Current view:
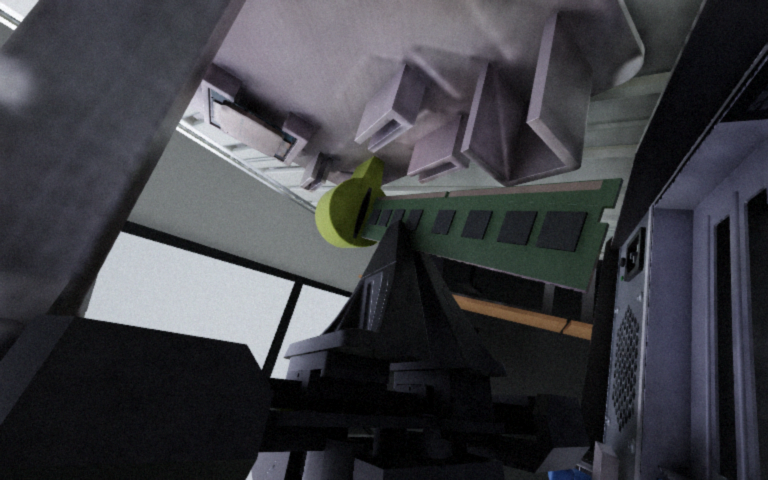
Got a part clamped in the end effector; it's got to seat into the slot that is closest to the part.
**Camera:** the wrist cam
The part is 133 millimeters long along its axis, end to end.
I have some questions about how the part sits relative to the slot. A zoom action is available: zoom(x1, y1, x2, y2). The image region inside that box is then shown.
zoom(320, 110, 510, 300)
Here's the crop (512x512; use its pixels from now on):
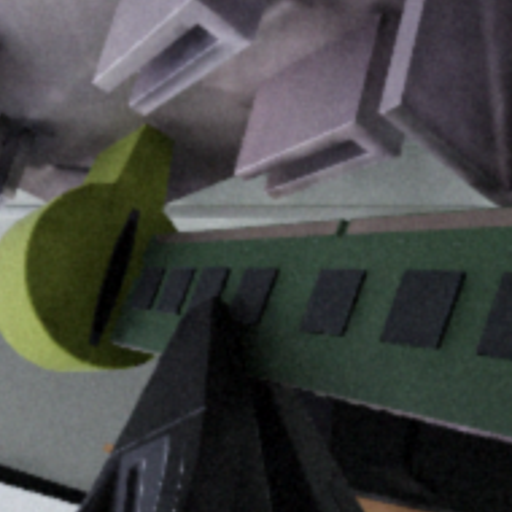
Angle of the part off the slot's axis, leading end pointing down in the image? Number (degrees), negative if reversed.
-8
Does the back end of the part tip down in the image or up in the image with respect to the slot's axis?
down
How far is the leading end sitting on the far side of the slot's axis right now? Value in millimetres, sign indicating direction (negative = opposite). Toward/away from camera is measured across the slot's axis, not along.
1.4
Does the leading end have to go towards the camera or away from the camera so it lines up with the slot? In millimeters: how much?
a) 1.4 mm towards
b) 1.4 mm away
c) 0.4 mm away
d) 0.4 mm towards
a
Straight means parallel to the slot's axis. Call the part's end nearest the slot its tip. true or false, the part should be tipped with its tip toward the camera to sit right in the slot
true
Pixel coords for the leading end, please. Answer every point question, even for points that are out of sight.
[132, 289]
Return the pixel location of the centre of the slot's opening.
[114, 275]
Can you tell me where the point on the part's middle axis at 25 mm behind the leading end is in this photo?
[180, 292]
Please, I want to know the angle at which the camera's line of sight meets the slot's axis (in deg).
29
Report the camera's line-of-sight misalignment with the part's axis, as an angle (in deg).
25
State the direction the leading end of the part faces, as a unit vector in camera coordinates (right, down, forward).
[-0.48, -0.11, 0.87]
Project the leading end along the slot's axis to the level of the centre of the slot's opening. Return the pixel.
[123, 291]
